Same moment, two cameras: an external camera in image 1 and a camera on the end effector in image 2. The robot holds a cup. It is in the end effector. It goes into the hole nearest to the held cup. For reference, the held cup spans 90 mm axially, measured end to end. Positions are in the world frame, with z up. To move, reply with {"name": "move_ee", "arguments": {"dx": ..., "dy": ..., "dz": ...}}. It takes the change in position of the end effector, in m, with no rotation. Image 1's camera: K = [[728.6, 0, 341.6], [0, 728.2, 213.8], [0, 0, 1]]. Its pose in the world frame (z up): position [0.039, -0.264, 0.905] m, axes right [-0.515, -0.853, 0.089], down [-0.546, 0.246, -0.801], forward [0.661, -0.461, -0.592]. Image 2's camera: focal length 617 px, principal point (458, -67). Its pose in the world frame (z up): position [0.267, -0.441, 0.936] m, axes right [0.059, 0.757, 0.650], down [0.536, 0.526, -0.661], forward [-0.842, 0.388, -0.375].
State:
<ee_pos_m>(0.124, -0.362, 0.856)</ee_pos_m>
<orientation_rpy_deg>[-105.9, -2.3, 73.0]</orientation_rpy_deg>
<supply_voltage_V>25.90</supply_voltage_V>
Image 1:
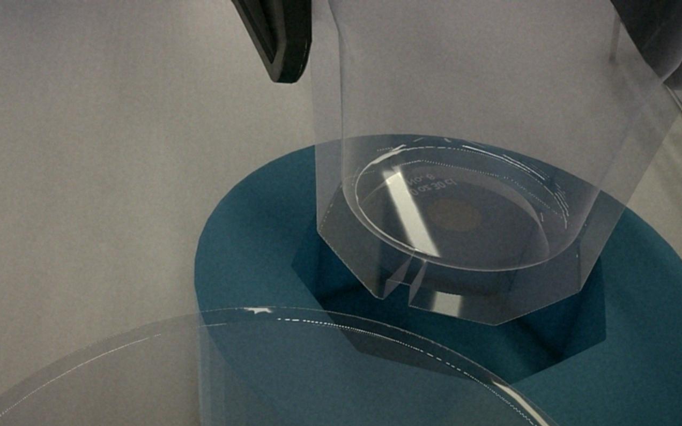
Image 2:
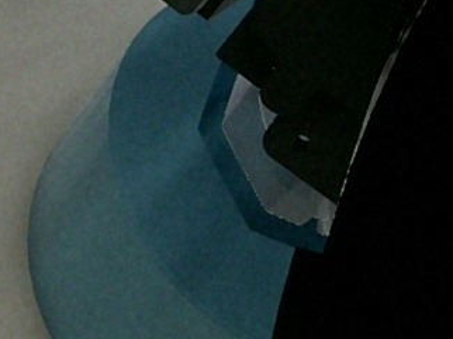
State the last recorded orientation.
[-105.9, -2.3, 73.0]
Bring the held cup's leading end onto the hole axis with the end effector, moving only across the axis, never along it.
{"name": "move_ee", "arguments": {"dx": -0.004, "dy": 0.002, "dz": 0.000}}
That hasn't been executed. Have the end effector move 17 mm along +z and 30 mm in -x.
{"name": "move_ee", "arguments": {"dx": -0.030, "dy": 0.000, "dz": 0.017}}
